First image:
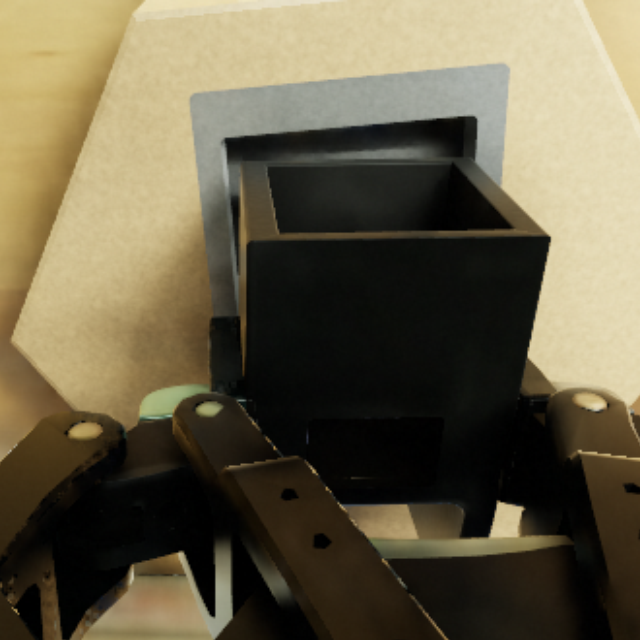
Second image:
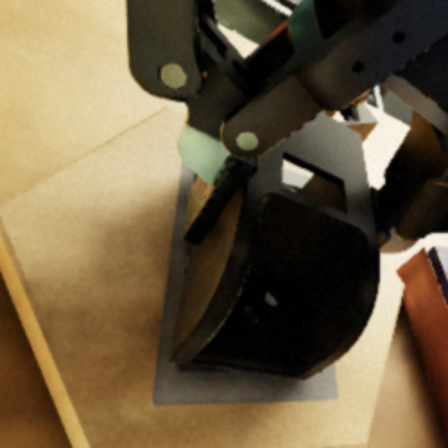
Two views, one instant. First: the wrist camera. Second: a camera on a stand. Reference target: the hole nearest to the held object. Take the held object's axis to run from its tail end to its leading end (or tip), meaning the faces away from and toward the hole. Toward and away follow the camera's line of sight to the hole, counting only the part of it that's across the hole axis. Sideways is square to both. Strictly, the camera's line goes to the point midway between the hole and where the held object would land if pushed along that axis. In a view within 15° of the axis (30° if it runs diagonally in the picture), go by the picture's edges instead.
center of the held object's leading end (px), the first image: (342, 344)
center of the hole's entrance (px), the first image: (351, 322)
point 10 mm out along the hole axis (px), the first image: (355, 345)
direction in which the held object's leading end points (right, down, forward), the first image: [-0.01, -0.48, 0.88]
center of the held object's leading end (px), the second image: (253, 259)
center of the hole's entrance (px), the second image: (255, 256)
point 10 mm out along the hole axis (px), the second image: (266, 243)
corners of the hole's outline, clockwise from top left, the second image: (196, 155), (302, 188), (323, 373), (175, 370)
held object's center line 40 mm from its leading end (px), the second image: (314, 195)
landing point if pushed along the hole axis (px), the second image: (249, 263)
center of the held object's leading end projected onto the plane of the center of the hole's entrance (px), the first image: (341, 337)
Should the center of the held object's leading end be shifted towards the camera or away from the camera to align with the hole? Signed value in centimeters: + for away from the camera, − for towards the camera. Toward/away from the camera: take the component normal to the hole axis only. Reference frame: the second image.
0.4
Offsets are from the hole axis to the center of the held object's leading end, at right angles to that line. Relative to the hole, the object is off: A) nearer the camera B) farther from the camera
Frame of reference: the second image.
A
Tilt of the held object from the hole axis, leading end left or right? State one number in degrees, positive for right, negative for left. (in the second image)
-3
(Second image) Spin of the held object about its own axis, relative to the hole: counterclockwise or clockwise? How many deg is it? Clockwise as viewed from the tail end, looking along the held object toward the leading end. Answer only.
clockwise, 5°
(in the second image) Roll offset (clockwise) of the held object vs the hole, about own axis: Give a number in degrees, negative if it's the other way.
5
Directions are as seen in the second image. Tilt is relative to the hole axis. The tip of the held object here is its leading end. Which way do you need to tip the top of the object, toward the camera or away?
toward
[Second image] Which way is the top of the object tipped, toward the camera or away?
away
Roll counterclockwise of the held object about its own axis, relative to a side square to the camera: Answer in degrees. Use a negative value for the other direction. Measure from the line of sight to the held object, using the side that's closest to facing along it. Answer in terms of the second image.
32
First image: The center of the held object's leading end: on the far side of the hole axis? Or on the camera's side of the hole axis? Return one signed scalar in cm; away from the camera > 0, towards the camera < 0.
0.3
